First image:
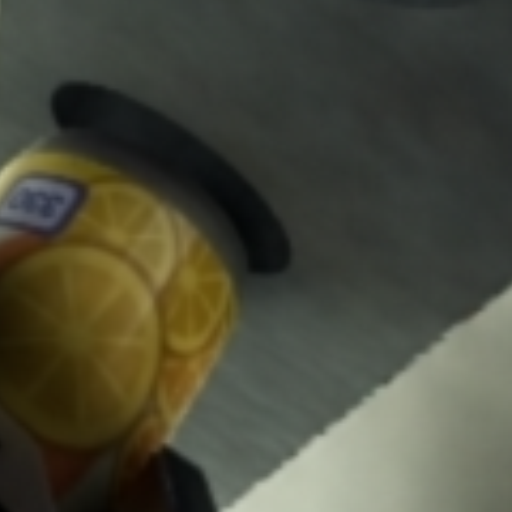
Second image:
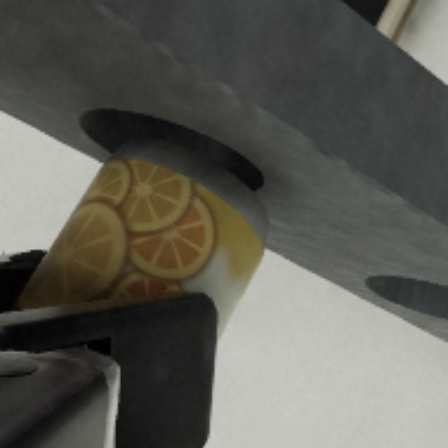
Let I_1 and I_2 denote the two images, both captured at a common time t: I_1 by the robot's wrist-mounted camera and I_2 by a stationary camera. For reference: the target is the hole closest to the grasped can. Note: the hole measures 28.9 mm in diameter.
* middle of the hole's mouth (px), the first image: (167,180)
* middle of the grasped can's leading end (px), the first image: (134,222)
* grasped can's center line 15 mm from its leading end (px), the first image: (59,334)
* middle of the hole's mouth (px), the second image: (171,153)
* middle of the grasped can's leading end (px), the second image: (194,192)
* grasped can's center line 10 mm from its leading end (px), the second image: (163,245)
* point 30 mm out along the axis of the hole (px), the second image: (104,346)
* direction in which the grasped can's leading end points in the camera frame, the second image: [0.43, -0.81, 0.41]
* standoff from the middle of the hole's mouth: 3 mm
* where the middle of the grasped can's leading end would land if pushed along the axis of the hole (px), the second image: (201,171)
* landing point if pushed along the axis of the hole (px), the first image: (153,196)

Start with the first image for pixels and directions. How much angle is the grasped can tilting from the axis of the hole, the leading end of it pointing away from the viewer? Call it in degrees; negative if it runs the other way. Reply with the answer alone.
14

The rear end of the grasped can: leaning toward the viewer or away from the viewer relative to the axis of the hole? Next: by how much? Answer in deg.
14° toward

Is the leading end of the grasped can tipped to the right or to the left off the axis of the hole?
left

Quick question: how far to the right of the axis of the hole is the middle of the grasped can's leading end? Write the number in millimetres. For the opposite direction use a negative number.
0

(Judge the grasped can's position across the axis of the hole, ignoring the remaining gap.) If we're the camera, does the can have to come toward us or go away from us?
toward us

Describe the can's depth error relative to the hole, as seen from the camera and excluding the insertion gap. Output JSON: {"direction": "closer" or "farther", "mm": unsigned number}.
{"direction": "farther", "mm": 7}
